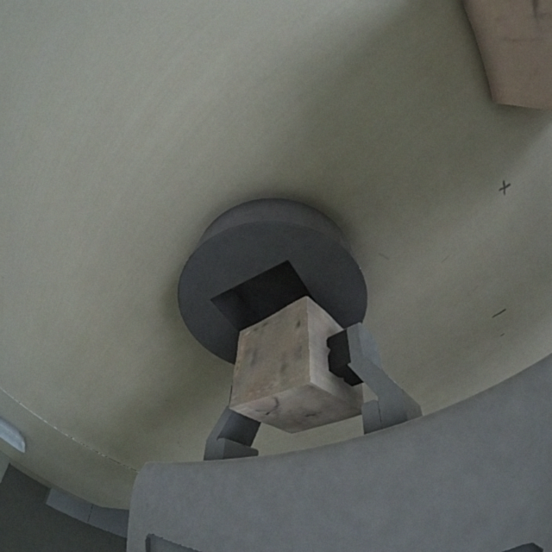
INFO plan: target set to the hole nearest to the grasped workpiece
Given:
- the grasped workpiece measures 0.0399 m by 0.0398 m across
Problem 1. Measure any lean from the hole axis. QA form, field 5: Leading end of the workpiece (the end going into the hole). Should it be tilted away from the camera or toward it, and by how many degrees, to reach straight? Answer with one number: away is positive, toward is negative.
8°

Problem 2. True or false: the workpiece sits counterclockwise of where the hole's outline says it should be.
True.

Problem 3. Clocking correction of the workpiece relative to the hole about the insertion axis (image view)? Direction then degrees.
CW 10 deg

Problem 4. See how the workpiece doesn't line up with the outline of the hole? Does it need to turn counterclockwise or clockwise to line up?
clockwise

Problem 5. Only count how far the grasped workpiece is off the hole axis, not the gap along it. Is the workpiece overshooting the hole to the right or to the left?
right

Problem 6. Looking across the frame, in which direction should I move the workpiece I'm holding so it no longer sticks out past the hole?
To the left.

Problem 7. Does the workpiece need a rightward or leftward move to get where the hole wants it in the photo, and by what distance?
Leftward, 13.0 mm

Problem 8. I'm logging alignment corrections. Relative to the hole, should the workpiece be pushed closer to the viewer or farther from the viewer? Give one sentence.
It should be pushed closer to the viewer.
